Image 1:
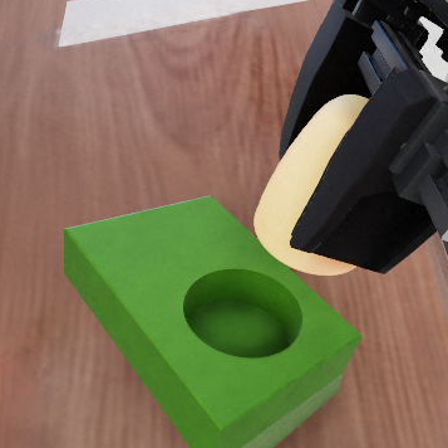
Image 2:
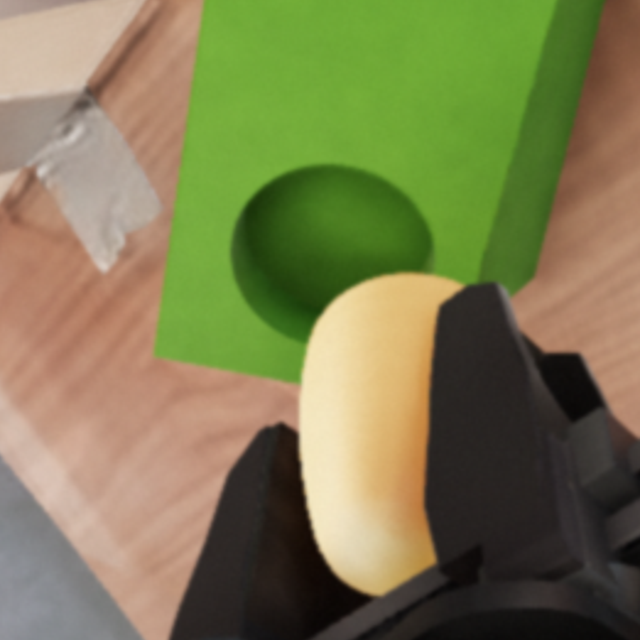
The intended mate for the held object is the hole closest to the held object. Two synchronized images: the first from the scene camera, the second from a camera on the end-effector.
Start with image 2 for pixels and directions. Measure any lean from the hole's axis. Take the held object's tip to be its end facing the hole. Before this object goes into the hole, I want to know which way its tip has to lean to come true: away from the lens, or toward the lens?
Away from the lens
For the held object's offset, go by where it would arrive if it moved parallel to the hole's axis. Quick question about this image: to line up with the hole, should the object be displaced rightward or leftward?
It should be displaced leftward.
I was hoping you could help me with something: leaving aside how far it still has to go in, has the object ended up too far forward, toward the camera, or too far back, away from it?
back
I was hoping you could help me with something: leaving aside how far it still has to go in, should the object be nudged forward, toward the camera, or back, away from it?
forward
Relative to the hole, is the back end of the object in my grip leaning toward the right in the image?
No
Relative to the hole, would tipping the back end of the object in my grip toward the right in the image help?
Yes
